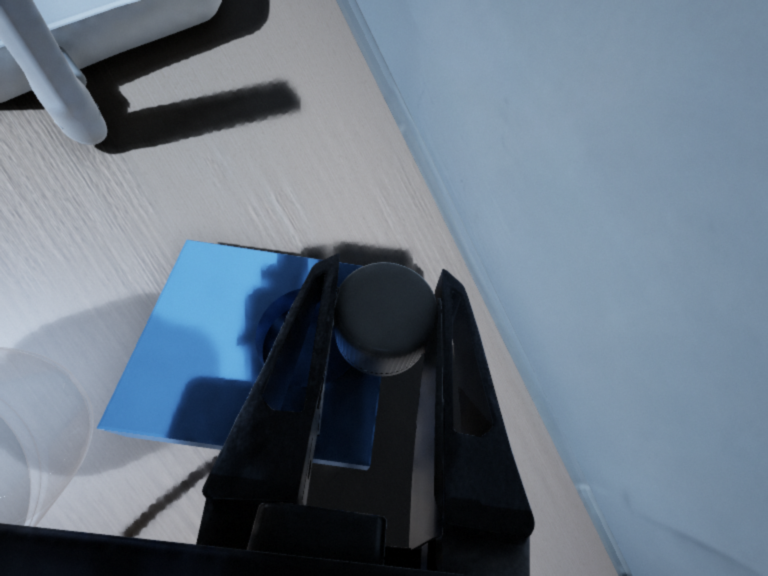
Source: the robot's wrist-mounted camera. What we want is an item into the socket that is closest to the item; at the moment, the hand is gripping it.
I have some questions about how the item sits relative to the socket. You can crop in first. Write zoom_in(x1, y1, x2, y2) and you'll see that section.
zoom_in(220, 150, 620, 550)
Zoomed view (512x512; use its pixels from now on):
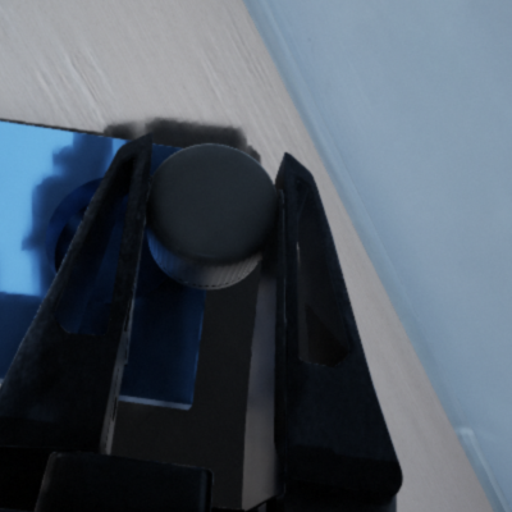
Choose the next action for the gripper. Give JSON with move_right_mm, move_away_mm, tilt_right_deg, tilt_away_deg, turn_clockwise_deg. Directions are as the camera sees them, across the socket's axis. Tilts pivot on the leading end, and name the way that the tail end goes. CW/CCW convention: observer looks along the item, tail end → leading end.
{"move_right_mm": -22.8, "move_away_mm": 0.1, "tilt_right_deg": 1, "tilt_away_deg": 1, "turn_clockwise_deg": 0}
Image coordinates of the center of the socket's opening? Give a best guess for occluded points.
(115, 235)
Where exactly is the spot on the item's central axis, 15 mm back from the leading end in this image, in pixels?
(211, 206)
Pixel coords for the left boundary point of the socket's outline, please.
(45, 235)
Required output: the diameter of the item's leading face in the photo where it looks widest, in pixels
118 px
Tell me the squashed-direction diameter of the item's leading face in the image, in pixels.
109 px
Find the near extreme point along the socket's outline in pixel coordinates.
(111, 303)
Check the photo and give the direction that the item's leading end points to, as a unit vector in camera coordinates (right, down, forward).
[-0.08, 0.48, 0.88]
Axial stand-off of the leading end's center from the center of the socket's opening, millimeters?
2 mm
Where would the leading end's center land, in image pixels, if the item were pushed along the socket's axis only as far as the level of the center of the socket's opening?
(206, 234)
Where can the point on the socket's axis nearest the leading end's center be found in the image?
(115, 231)
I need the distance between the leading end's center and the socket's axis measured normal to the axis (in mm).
23 mm
